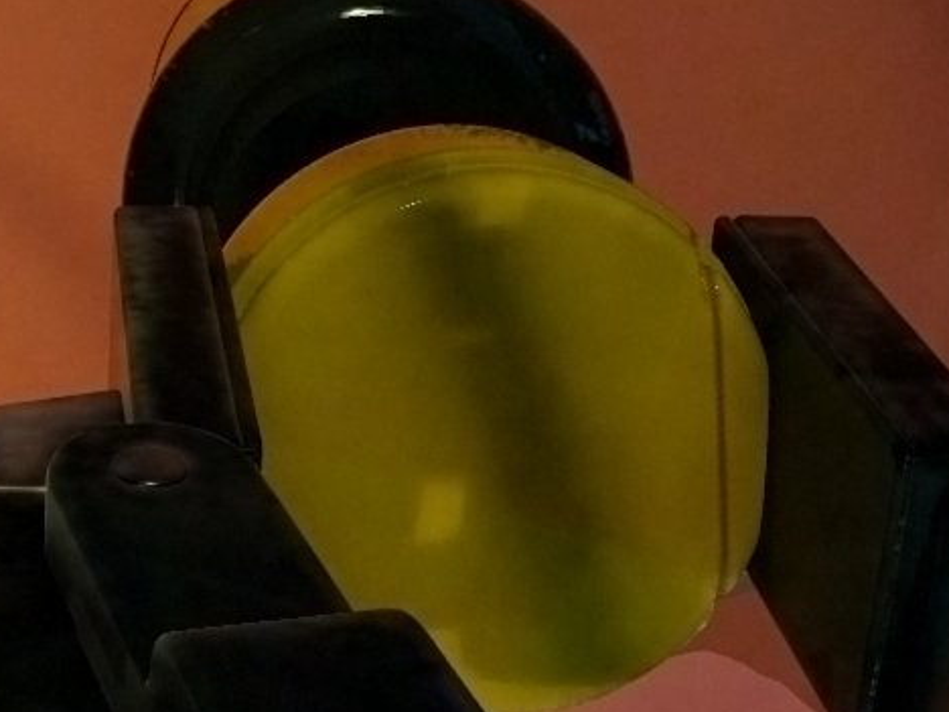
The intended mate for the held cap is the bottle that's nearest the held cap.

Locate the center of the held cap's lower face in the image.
[445, 384]
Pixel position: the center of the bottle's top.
[394, 262]
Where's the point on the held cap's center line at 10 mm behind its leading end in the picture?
[474, 424]
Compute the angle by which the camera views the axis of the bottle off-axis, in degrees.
11.5
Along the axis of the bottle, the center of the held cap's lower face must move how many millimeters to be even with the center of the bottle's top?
Can't tell exactly when looking along the axis: probably 21 to 42 mm. A side view would help.
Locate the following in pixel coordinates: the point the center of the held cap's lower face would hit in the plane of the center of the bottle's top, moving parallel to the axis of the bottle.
[418, 313]
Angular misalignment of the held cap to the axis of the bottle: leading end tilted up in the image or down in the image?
up
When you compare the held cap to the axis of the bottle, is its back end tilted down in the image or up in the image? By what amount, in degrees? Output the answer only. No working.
2.3° down
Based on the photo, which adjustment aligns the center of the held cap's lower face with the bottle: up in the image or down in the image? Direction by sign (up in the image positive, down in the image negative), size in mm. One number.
4.4
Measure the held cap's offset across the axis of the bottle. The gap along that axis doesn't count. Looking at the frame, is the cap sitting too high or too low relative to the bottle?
Too low
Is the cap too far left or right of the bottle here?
right
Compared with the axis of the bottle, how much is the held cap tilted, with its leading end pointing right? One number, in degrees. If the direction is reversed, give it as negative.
-6.4
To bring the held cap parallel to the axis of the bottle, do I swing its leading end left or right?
right
